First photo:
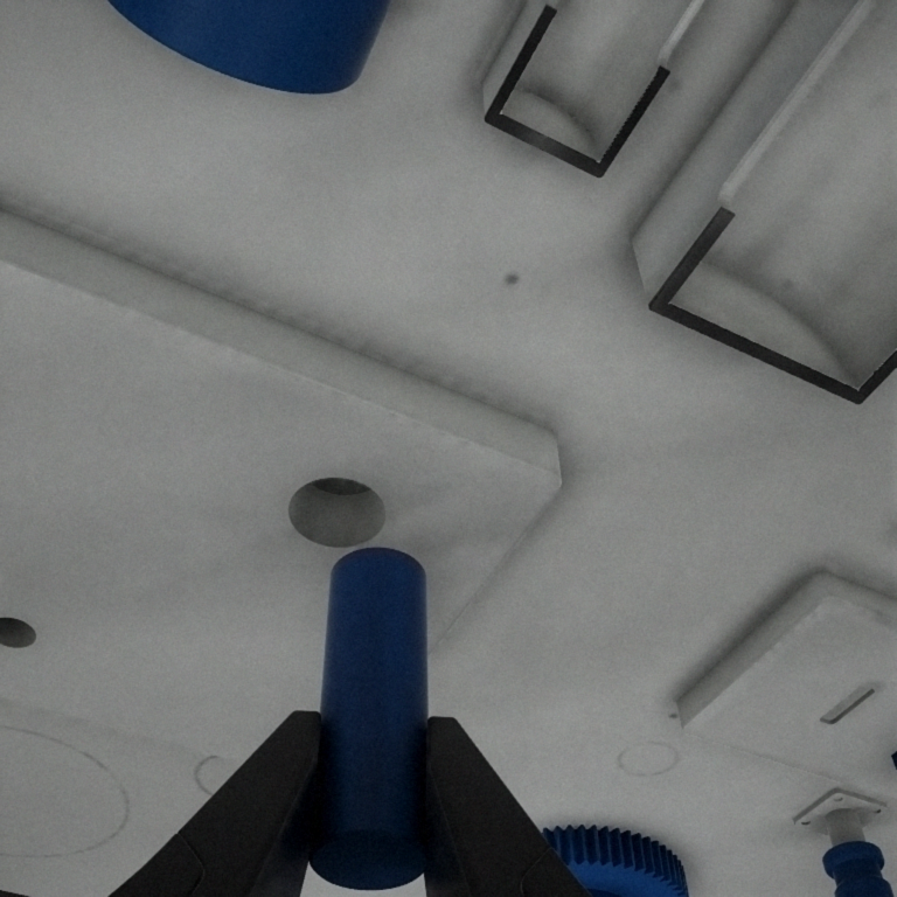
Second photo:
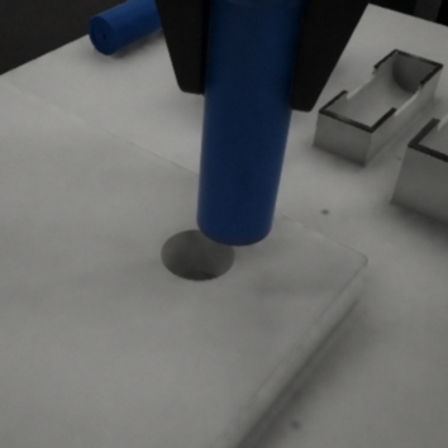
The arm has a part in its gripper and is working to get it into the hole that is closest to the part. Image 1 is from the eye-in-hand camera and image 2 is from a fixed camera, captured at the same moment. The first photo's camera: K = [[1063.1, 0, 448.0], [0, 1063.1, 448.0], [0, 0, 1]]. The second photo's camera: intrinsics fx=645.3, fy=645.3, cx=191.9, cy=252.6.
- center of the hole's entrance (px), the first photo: (337, 514)
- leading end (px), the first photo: (378, 577)
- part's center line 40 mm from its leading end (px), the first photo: (368, 796)
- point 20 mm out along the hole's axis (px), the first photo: (327, 601)
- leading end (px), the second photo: (234, 221)
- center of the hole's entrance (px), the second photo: (198, 253)
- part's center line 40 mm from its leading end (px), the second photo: (253, 43)
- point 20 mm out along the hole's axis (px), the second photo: (201, 183)
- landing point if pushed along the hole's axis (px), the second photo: (230, 265)
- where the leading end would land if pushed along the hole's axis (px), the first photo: (382, 523)
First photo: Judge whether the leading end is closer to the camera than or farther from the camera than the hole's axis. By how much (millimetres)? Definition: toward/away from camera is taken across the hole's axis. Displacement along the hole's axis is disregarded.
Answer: farther, 1.3 mm
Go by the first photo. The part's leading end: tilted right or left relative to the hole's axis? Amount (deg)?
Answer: left, 1 degree
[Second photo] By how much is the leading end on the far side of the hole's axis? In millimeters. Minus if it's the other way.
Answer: -3.1
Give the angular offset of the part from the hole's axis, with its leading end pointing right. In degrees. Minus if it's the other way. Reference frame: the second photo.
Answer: -1
